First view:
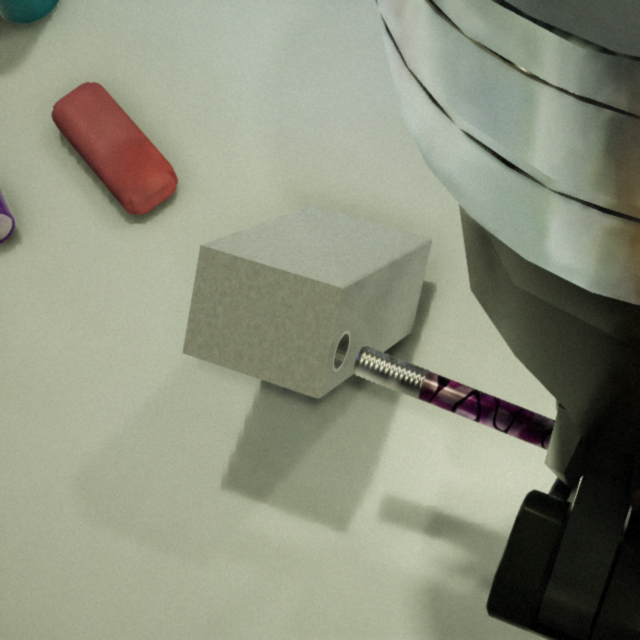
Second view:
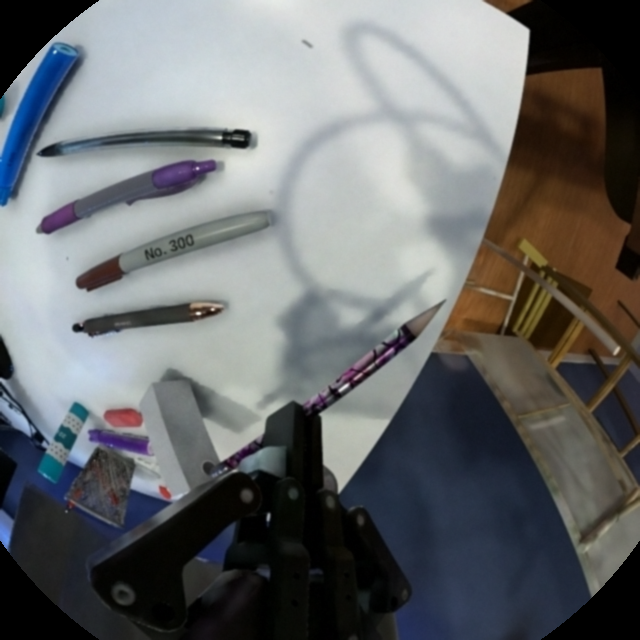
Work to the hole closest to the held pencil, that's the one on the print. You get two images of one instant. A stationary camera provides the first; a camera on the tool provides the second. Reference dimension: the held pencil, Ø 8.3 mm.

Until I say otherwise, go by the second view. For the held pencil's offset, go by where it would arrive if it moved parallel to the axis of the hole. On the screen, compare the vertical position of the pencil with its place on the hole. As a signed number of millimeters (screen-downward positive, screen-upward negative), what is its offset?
+4.9 mm
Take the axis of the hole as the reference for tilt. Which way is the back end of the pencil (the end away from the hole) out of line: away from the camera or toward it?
Away from the camera
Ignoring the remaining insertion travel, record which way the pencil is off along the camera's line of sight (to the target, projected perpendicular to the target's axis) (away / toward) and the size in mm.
Toward, 1.4 mm
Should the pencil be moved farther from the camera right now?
Yes
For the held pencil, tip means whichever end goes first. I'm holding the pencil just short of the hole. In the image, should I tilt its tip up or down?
Up
